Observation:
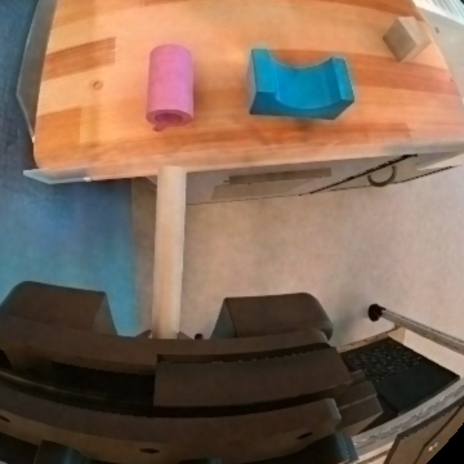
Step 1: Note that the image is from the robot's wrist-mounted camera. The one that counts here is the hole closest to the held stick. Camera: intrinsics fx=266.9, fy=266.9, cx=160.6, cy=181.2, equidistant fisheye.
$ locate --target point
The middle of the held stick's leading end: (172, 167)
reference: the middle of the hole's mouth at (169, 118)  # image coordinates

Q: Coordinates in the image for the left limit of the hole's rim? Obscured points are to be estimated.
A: (154, 118)

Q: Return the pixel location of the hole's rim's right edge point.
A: (183, 119)

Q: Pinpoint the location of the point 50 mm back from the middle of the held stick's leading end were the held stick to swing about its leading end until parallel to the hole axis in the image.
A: (168, 263)

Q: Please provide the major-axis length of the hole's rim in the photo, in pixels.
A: 29 px

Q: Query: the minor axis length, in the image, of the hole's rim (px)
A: 11 px

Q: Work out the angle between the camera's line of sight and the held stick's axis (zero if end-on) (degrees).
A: 82.0 deg

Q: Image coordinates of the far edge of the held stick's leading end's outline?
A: (171, 169)

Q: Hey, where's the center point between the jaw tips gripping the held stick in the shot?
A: (162, 335)

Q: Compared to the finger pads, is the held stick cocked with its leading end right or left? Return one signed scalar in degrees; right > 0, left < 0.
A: +0.4

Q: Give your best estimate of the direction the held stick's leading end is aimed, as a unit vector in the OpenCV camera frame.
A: [0.04, -1.00, 0.08]

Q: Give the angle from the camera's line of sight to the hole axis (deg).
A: 67.1 deg

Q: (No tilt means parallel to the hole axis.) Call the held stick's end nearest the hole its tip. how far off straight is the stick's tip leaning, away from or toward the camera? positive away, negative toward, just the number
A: -4.4°

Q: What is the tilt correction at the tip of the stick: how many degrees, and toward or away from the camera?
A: 4.4° away from the camera

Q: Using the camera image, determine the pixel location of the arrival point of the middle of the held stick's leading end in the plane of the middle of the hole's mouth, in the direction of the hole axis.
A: (173, 119)

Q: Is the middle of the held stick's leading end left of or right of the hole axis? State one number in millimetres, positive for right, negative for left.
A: +2.6

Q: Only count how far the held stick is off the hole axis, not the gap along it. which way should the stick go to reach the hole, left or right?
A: left

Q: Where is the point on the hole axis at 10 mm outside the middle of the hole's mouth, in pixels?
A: (168, 135)

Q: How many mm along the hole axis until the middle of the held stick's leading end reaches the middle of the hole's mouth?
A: 27.6 mm
